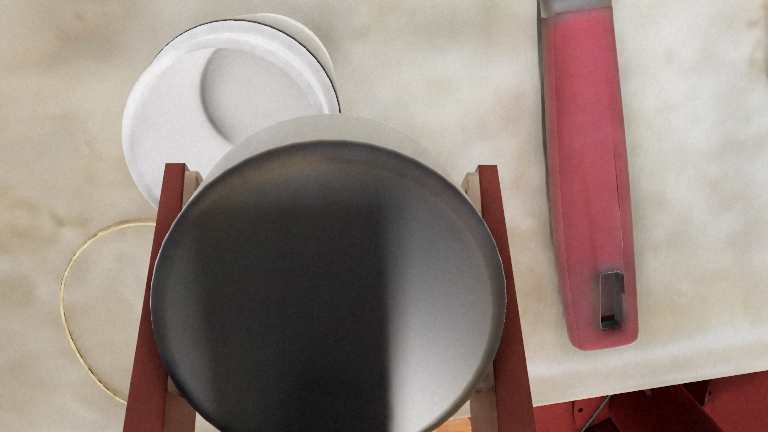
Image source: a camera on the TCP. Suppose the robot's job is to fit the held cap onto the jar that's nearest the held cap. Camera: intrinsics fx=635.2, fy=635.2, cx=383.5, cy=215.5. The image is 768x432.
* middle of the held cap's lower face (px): (332, 257)
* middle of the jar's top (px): (226, 144)
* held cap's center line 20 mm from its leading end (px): (332, 311)
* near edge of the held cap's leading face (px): (378, 119)
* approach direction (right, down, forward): [-0.08, -0.32, 0.95]
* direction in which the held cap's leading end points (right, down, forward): [-0.08, -0.32, 0.94]
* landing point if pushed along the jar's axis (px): (332, 209)
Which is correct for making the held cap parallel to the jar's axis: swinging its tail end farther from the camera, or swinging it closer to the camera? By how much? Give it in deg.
0°
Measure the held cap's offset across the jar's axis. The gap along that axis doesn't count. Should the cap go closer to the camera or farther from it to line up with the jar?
Closer
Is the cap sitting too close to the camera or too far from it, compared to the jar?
Too far
